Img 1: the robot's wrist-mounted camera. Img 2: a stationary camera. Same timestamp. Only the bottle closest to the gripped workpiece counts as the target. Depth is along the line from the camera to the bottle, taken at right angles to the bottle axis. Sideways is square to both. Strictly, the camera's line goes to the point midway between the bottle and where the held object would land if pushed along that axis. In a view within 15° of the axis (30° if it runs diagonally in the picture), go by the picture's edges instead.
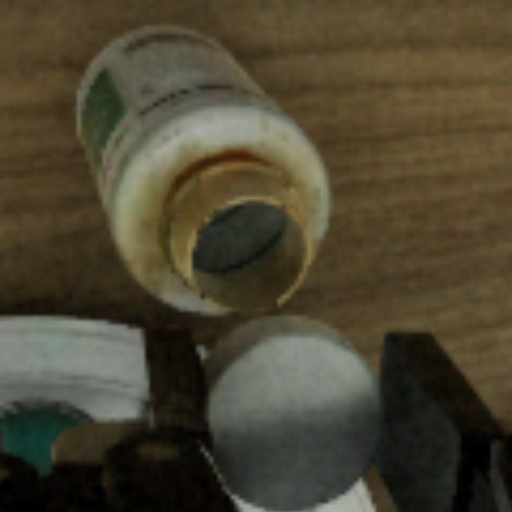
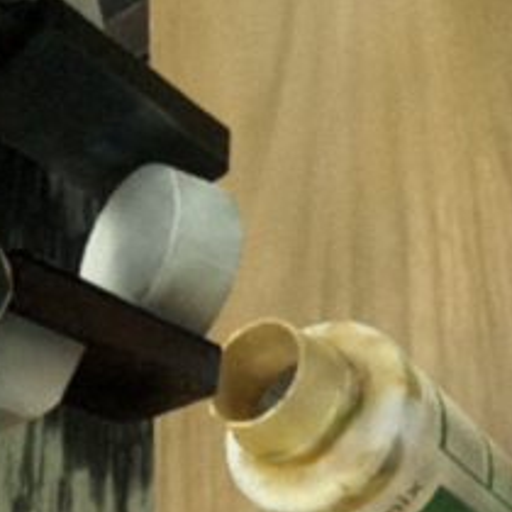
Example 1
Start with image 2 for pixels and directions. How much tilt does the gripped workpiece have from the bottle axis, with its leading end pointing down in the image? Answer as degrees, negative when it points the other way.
-13
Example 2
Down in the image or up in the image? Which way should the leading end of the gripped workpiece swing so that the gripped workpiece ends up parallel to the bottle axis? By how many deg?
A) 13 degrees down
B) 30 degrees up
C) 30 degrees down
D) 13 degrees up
A
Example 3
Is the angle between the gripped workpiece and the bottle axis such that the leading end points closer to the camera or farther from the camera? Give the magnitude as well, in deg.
closer, 8 degrees
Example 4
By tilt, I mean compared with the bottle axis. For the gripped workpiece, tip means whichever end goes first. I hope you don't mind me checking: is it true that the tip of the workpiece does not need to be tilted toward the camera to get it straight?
Yes
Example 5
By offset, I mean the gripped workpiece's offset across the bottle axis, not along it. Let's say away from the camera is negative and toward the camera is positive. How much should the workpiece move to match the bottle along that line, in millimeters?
-9 mm
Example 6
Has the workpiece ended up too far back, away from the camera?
No
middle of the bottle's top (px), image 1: (249, 257)
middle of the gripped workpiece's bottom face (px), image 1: (280, 405)
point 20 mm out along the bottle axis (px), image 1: (279, 307)
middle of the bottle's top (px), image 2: (252, 371)
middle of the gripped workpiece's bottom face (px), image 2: (186, 277)
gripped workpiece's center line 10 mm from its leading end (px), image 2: (131, 254)
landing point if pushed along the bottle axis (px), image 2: (299, 366)
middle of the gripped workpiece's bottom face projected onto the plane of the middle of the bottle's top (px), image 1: (234, 312)
